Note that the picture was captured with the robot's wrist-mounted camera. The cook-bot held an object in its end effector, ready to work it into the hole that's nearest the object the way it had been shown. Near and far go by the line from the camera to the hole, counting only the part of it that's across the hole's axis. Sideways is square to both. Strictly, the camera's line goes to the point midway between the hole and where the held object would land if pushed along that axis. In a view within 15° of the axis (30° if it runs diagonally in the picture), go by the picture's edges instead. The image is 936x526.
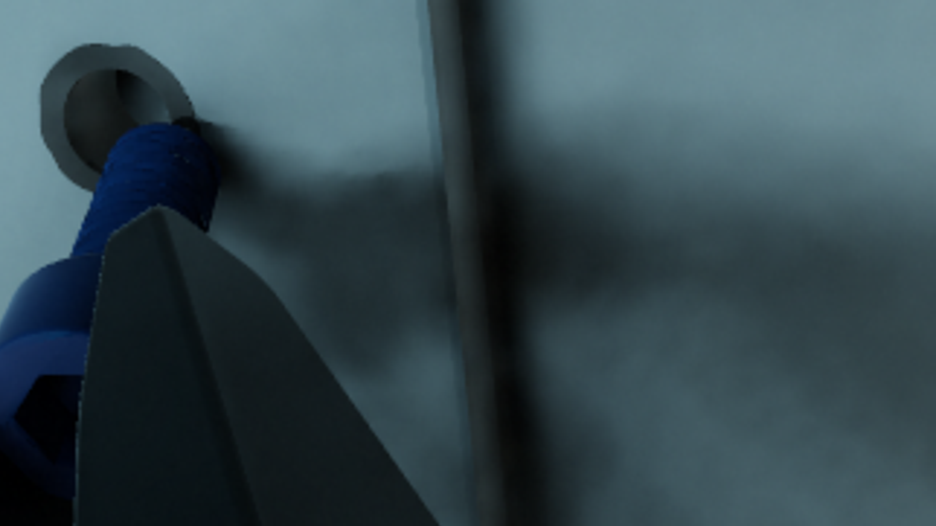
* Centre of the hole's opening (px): (116, 125)
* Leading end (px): (165, 169)
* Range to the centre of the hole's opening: 11.4 cm
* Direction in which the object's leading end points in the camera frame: [0.21, -0.48, 0.85]
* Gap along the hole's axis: 2 mm
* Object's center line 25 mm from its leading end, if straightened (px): (6, 318)
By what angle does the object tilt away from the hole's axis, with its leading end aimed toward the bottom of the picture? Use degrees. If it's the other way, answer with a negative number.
-14
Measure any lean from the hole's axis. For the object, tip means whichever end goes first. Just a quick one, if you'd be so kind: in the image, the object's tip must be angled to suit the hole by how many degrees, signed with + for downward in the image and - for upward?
+14°
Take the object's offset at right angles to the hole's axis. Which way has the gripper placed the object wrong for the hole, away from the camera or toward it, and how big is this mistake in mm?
Toward the camera, 2 mm.
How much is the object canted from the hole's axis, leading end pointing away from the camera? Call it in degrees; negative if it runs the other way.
2
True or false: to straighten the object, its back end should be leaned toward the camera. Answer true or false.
false
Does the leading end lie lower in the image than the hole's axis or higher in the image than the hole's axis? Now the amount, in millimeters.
Lower, 5 mm
